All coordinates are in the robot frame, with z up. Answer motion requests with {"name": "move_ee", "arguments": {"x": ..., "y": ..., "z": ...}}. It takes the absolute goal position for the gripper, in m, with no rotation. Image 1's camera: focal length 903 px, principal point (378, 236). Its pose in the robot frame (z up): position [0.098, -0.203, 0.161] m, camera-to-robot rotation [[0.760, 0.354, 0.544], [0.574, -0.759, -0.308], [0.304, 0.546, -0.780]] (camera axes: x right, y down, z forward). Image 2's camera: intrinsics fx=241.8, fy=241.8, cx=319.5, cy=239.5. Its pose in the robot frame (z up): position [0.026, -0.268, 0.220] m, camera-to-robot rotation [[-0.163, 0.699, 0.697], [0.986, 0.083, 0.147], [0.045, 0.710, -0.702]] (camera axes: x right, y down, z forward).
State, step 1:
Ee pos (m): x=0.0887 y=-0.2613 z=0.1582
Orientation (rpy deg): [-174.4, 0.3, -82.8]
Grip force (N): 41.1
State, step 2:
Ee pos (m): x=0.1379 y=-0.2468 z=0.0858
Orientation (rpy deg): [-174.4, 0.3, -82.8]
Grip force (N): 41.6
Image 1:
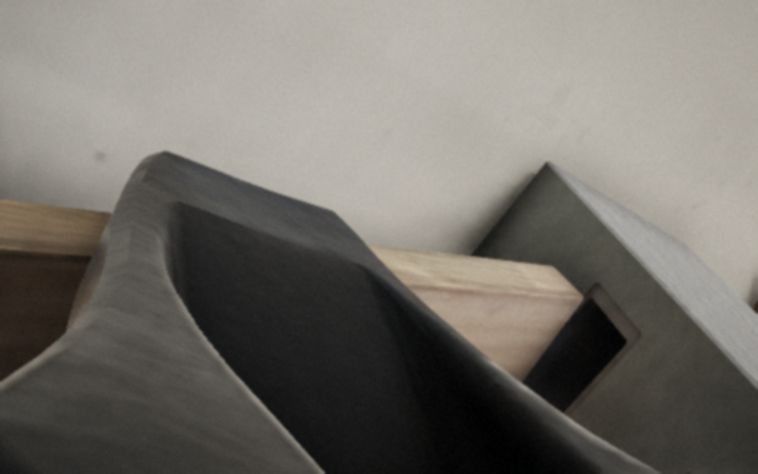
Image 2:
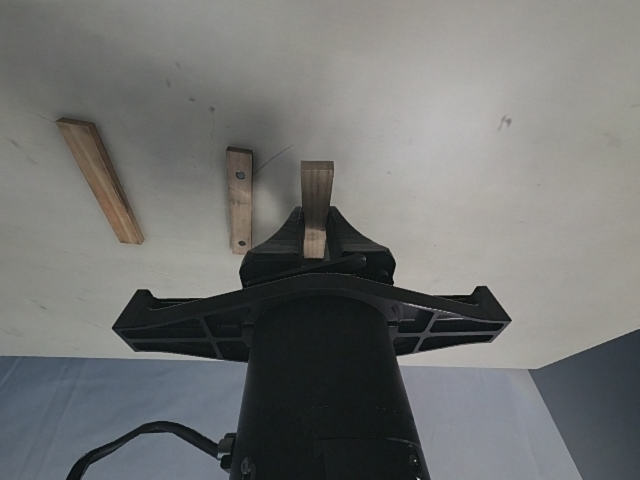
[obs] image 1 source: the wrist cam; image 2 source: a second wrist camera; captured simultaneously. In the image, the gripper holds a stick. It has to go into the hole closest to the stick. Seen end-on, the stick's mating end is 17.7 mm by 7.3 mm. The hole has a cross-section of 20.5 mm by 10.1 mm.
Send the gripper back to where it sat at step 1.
{"name": "move_ee", "arguments": {"x": 0.0887, "y": -0.2613, "z": 0.1582}}

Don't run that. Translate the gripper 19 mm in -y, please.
{"name": "move_ee", "arguments": {"x": 0.1379, "y": -0.2658, "z": 0.0858}}

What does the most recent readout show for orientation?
[-174.4, 0.3, -82.8]
